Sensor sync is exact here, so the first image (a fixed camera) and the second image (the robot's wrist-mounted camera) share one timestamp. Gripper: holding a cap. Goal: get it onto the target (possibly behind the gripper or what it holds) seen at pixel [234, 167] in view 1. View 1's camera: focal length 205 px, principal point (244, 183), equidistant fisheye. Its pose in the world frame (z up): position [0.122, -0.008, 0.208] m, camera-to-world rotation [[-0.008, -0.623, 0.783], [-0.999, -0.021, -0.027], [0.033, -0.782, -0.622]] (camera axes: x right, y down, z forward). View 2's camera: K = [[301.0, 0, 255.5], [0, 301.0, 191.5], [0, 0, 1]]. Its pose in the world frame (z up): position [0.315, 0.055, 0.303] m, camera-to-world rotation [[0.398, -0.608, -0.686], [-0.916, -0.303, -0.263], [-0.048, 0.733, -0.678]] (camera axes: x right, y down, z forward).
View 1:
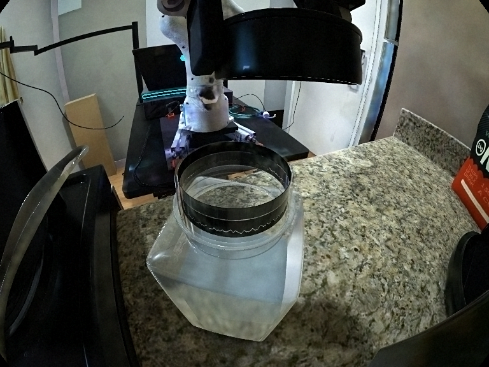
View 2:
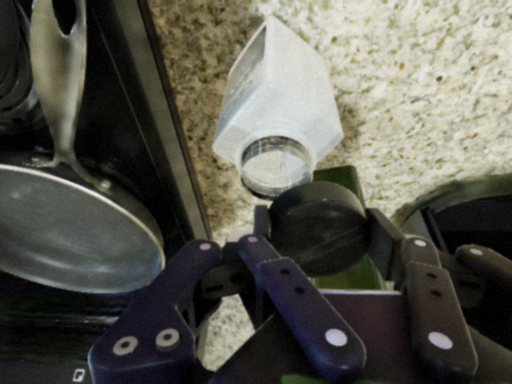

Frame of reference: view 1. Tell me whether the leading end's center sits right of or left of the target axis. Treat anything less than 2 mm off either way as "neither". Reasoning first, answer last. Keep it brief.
Leading end at (288, 79), target at (234, 167)
Gap along the axis ≈ 34.5 mm
Pushed straight on, it lands at (278, 156)
Its miss has a component of 43.3 px right
Scale that way ≈ 2.36 px/mm
Offset = 43.3 / 2.36 = 18.3 mm
=> right
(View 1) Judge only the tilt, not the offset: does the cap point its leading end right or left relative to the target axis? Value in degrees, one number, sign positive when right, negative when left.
5
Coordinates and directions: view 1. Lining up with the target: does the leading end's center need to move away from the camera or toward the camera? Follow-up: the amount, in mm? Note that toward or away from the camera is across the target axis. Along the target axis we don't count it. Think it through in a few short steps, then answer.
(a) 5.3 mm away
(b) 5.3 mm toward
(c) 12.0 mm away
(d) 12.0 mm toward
View 1: leading end at (288, 79), target at (234, 167)
View 2: leading end at (313, 220), target at (275, 178)
Let g be the gap along the axis, d the offset away from view 1's camera, and s the offset to the right in view 1
s ≈ 18.4 mm
In view 1 it looks 33.9 mm out along the axis: 0.83 g + 0.56 d - 0.08 s = 33.9
In view 2 it looks 24.0 mm out along the axis: 0.7 g - 0.6 d + 0.38 s = 24.0
Solving: g = 34.5 mm, d = 12.0 mm
=> d
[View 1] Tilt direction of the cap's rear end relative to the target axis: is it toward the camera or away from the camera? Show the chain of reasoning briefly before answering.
If it were straight, the cap would be seen about 82° from end-on
It's seen about 92° from end-on
Its rear end leans 92 - 82 = 10° away from the camera, so its leading end points toward the camera
=> away
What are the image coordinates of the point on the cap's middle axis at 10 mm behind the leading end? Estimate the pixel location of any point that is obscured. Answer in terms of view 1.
(288, 53)
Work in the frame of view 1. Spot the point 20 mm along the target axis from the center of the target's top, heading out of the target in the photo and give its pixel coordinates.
(234, 120)
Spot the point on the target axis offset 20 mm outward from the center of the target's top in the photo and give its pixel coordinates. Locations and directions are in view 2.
(275, 201)
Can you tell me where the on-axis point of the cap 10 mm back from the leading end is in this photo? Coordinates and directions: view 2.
(315, 232)
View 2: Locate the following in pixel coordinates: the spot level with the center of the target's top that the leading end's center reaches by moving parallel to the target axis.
(309, 178)
